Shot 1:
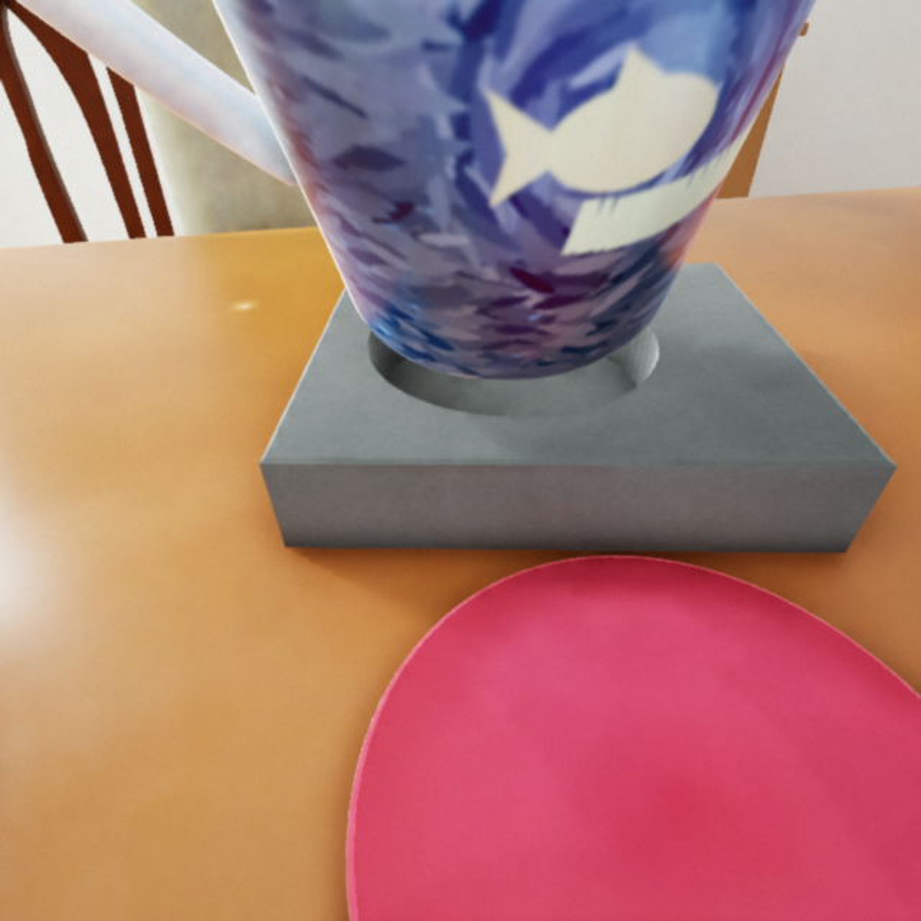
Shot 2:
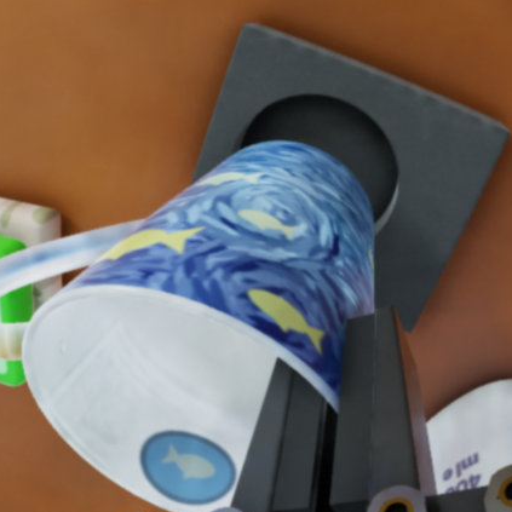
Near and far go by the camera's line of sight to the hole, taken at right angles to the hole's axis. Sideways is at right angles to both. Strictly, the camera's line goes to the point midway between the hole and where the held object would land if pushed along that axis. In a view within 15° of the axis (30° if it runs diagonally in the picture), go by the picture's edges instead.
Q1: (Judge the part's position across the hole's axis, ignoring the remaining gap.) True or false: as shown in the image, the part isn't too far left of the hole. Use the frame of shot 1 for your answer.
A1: False
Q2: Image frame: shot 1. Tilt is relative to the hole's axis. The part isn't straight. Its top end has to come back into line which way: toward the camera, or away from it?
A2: away
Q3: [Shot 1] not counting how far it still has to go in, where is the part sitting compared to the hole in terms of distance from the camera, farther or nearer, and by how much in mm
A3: nearer, 10.2 mm
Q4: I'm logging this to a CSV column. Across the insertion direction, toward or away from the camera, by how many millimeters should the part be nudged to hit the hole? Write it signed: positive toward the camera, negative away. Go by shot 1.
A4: -10.2
